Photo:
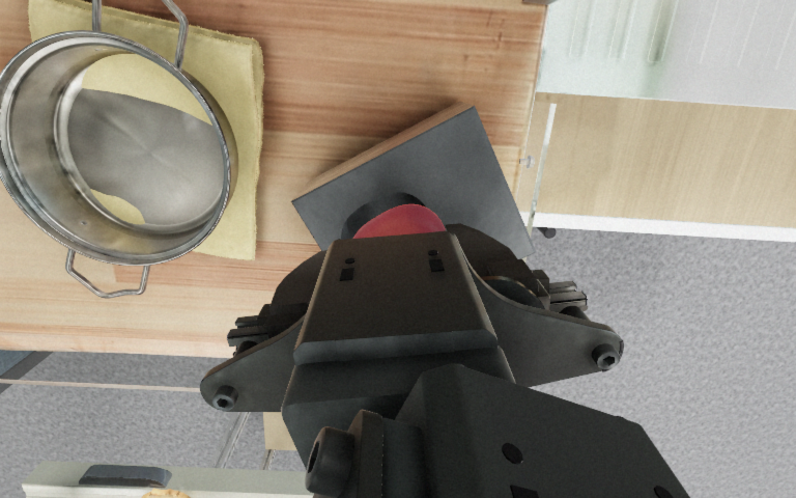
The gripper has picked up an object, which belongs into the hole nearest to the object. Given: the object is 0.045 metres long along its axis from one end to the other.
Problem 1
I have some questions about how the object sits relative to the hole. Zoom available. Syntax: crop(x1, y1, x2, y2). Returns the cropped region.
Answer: crop(290, 120, 500, 330)
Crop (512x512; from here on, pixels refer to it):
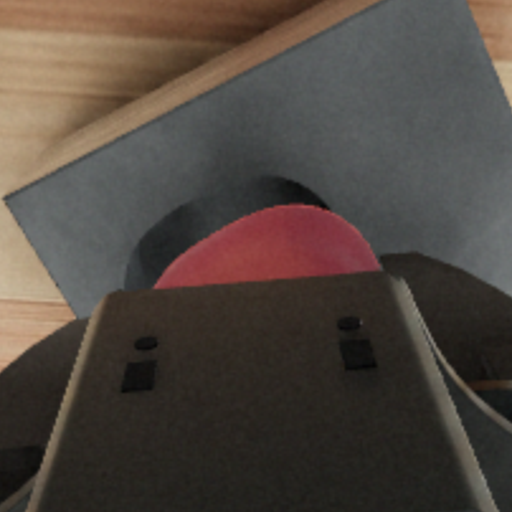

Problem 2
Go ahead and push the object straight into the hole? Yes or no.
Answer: No. Move the object 5.0 mm left. Then slide it straight in.
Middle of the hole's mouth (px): (244, 288)
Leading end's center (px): (272, 324)
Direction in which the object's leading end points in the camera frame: [-0.01, -0.37, 0.93]
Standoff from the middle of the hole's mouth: 17.6 mm
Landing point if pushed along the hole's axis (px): (271, 288)
